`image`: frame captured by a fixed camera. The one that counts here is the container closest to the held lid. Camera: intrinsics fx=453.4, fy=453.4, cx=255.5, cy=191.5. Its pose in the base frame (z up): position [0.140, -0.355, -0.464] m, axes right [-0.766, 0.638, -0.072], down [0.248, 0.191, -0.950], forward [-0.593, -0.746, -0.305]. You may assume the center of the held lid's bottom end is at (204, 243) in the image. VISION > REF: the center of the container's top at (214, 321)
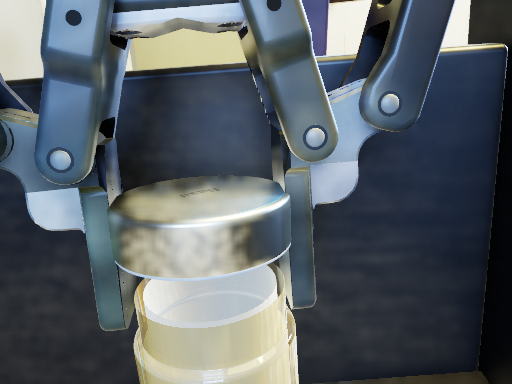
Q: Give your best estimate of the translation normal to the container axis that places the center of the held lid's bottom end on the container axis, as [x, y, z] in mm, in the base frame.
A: [-0.5, -0.2, 0.0]
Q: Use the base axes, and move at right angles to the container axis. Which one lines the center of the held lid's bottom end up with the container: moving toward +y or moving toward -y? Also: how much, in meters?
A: 0.000 m
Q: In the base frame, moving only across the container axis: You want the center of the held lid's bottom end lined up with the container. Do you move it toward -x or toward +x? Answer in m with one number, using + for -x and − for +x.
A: 0.000
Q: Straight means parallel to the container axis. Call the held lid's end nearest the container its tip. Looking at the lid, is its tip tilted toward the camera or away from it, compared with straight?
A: toward
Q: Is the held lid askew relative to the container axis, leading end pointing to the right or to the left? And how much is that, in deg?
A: left, 2°
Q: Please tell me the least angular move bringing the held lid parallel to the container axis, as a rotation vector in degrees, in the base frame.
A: [-2, 3, 0]
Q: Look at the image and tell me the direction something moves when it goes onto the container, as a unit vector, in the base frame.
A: [0.00, 0.00, -1.00]
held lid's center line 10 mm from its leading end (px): (201, 205)
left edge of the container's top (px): (134, 333)
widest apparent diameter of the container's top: 159 px
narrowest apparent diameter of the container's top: 90 px
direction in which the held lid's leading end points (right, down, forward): [0.05, 0.97, 0.24]
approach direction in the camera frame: [0.07, 0.95, 0.30]
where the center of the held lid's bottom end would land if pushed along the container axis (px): (213, 322)
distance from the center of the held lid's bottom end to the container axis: 0.001 m
